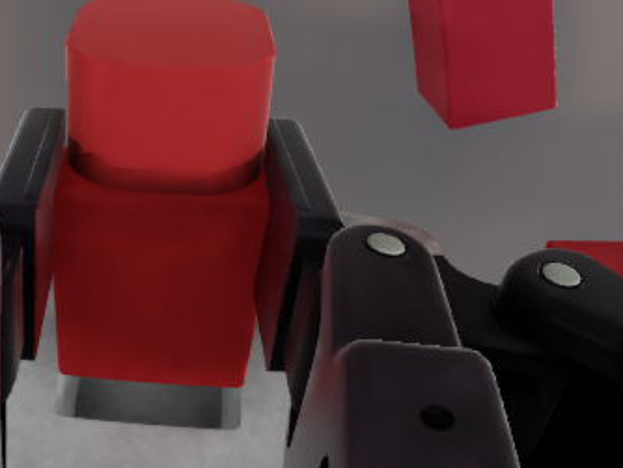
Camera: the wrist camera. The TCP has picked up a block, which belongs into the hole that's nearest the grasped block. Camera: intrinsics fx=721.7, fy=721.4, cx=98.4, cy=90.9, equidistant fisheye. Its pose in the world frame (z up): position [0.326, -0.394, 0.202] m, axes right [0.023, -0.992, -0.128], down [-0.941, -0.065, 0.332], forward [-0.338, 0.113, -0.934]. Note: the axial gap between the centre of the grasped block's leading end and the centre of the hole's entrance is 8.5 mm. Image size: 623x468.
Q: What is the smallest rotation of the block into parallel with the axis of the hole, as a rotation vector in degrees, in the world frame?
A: [0, -13, -1]
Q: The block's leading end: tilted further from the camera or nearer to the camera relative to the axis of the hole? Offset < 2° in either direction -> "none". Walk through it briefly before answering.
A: Leading end at (156, 320)
50 mm back along its center line: (170, 70)
If it were straight, that would be at (170, 113)
The difference has a component of 49.2 px further from the camera
At about 4.44 px/mm, that's 49.2 / 4.44 = 11.1 mm
Its tail end leans asin(11.1 / 50) = 13° that way, so its leading end points nearer to the camera
Answer: nearer
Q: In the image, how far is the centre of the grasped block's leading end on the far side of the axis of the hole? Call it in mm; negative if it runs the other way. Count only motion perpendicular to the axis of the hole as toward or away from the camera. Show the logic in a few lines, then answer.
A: Leading end at (156, 320), hole at (153, 345)
Gap along the axis ≈ 8.5 mm
Pushed straight in, it lands at (154, 343)
Its miss has a component of 2.2 px further from the camera
Scale that way ≈ 4.36 px/mm
Offset = 2.2 / 4.36 = 0.5 mm
Answer: 0.5
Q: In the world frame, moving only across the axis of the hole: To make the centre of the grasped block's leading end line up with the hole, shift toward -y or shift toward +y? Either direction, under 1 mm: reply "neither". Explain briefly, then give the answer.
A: Move to the right ≈ -0.3 mm, along [0.01, -1.00, -0.02]
Move further from the camera ≈ -0.5 mm, along [0.33, 0.02, -0.94]
y: -0.3 × -1.0 + -0.5 × 0.02 = 0.3 mm
Answer: neither
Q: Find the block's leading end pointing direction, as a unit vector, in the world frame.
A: [-0.99, -0.01, -0.11]
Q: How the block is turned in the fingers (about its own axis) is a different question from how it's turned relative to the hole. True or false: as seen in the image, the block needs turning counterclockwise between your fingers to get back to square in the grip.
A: True
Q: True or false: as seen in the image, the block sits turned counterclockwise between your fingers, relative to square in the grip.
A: False
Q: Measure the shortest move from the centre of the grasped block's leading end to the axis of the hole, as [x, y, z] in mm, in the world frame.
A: [-0.2, 0.2, 0.5]
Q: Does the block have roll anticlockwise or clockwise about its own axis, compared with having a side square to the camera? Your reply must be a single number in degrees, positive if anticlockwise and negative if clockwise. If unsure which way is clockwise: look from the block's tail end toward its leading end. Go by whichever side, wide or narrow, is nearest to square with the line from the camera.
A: -1
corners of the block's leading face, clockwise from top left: (84, 260), (240, 270), (244, 389), (56, 375)
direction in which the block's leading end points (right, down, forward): [0.00, 0.90, 0.44]
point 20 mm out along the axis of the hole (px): (157, 286)
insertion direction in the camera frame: [0.02, 0.78, 0.62]
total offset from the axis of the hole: 0.6 mm
